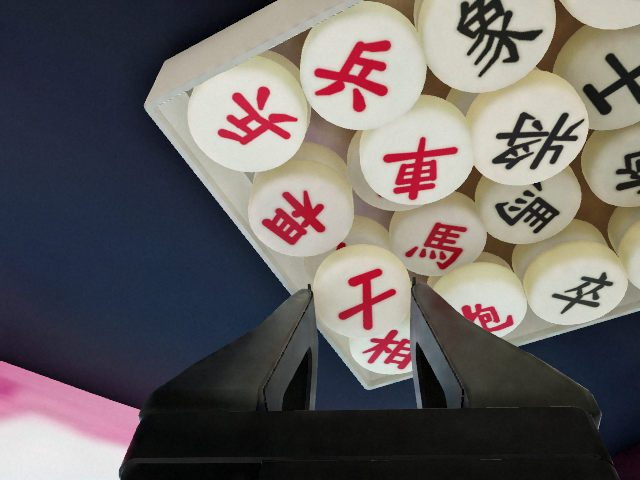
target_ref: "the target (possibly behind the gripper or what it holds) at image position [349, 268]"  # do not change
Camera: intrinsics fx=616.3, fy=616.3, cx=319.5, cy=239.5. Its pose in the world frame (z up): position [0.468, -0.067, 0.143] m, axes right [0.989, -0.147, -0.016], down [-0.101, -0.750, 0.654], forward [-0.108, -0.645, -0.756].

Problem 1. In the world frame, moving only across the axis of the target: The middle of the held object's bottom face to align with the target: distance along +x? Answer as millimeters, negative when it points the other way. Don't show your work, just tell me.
-3
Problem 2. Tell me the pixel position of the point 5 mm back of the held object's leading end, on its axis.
(362, 293)
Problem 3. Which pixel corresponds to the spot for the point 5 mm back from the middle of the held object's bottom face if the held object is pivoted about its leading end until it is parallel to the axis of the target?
(362, 296)
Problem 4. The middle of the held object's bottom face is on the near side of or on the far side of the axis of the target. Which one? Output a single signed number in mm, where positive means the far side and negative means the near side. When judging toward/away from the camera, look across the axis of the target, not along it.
0
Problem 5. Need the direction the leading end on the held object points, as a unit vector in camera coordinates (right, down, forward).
[0.03, -0.48, 0.88]
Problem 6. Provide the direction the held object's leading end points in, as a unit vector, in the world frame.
[-0.01, -0.21, -0.98]
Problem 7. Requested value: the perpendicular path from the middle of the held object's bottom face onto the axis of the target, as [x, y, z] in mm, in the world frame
[-3.1, 0.1, 0.0]
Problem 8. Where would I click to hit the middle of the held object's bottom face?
(361, 283)
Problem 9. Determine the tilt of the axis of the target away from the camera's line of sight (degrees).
43
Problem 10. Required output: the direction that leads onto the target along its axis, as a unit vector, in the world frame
[0.00, 0.00, -1.00]
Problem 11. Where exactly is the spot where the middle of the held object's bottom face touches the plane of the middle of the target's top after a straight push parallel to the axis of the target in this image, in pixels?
(360, 267)
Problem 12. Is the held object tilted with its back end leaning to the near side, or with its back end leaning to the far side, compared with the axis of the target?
near side
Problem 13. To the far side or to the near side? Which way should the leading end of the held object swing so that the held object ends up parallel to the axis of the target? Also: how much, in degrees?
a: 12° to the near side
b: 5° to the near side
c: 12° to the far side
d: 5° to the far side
a
